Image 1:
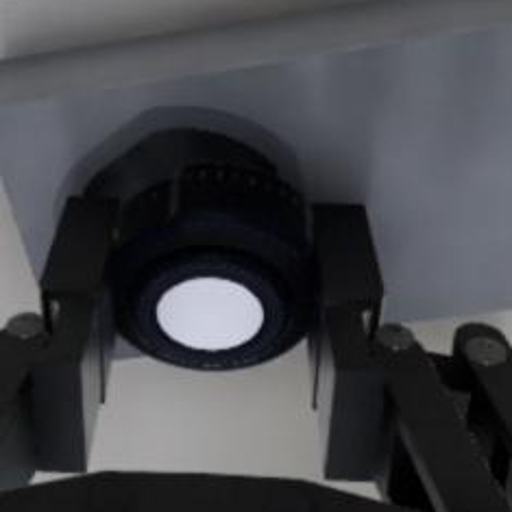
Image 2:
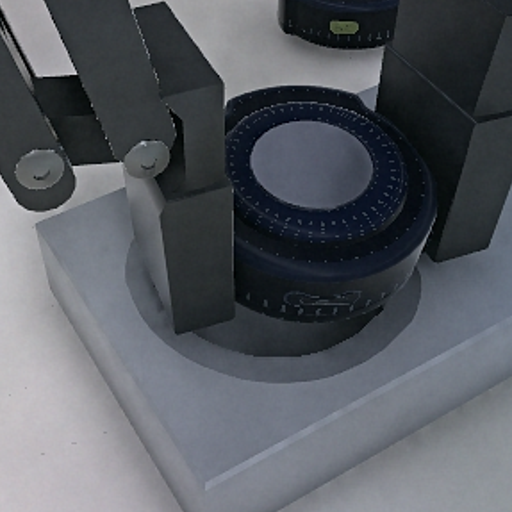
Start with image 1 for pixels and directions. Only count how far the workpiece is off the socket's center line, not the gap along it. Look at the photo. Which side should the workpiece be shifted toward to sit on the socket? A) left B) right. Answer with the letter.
A
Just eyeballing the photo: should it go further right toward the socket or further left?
It should go further left.
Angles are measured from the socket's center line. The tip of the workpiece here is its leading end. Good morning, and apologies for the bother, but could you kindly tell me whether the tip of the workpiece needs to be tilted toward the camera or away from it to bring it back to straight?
Away
